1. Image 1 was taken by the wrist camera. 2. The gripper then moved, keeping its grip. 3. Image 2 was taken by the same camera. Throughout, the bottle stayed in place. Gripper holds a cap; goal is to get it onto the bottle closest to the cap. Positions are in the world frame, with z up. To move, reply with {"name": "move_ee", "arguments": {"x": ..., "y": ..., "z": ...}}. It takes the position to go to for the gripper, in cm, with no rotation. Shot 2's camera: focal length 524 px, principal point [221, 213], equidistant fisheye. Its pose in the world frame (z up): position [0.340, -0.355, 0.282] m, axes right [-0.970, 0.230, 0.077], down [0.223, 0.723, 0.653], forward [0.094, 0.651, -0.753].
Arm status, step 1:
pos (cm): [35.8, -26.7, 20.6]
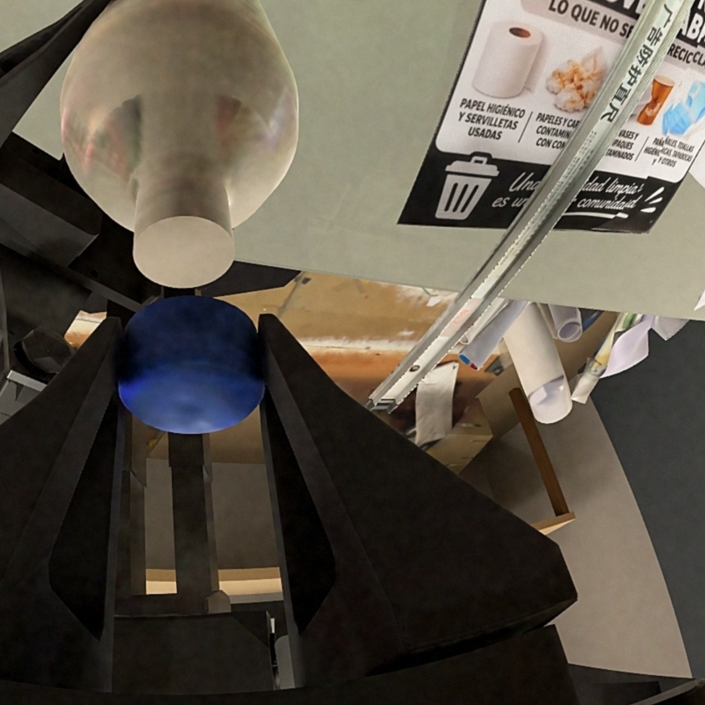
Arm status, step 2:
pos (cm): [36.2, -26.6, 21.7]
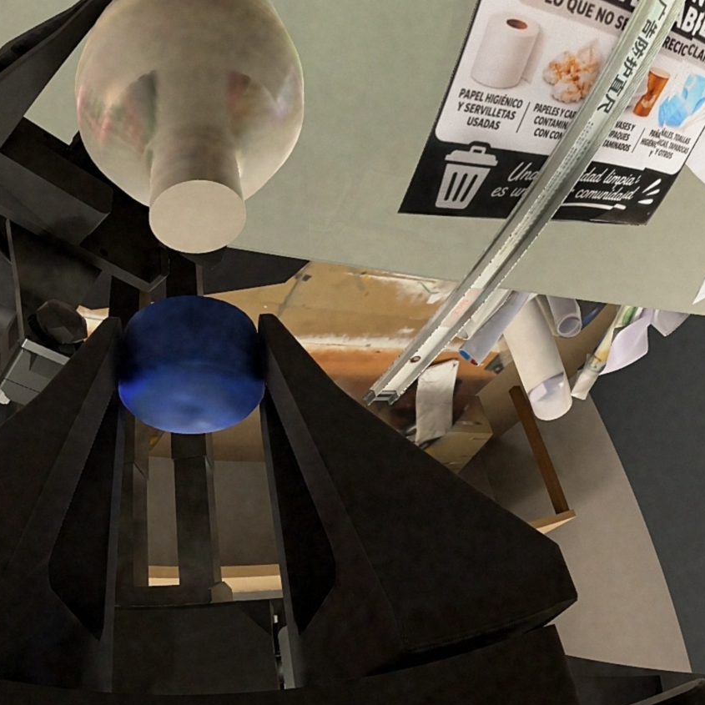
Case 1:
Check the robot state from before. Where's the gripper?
[36.2, -26.6, 21.7]

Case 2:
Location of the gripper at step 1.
[35.8, -26.7, 20.6]
